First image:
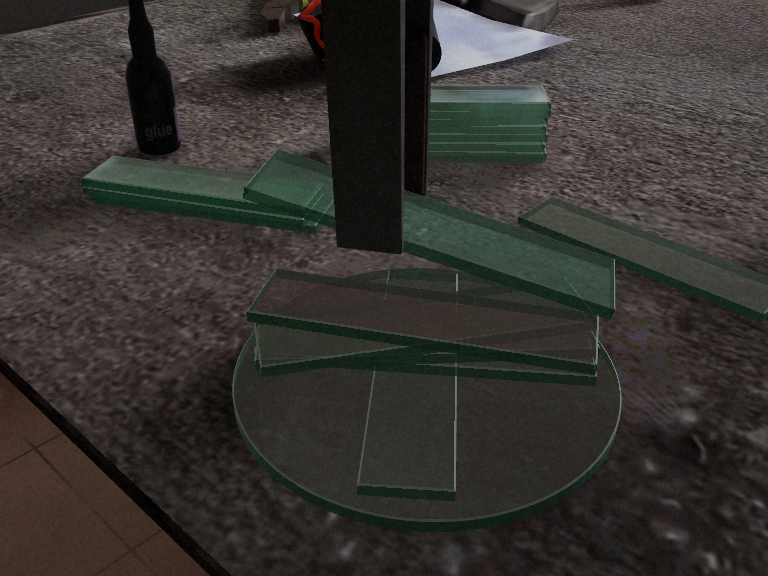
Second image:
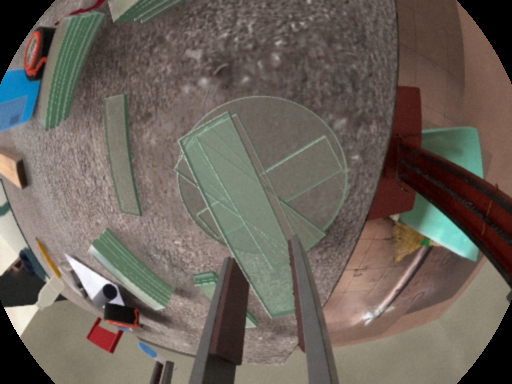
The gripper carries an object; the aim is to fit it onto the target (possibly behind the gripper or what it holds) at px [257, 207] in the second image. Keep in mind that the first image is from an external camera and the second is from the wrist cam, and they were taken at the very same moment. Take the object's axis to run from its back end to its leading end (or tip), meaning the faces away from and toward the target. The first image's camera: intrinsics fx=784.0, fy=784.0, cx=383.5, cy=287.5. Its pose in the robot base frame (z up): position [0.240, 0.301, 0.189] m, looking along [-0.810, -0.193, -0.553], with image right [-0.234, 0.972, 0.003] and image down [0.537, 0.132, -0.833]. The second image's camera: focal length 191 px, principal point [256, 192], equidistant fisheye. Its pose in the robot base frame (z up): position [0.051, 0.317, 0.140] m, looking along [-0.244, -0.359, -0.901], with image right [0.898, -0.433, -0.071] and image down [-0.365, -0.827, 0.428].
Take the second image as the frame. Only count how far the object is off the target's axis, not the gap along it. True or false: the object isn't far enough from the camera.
True

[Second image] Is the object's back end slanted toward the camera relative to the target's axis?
yes

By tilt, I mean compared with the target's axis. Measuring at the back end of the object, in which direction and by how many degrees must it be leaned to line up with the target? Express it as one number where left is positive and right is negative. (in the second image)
-6°

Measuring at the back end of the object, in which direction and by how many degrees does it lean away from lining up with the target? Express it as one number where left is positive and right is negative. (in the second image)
+6°

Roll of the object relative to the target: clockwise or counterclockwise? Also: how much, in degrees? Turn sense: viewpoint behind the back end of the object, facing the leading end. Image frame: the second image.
0°

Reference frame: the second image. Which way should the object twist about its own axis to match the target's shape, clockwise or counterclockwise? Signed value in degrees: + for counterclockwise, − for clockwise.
0
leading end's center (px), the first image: [432, 234]
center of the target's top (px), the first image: [424, 311]
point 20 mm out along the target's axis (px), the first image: [425, 263]
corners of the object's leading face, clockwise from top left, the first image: [274, 159], [610, 269], [610, 320], [242, 198]
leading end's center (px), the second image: [254, 233]
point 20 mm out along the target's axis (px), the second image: [255, 224]
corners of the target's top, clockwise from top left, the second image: [193, 136], [235, 113], [305, 258], [272, 268]
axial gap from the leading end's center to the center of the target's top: 32 mm
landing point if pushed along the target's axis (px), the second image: [257, 203]
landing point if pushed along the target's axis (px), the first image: [429, 314]

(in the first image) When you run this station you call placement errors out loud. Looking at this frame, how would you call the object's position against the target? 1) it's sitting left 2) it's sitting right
2
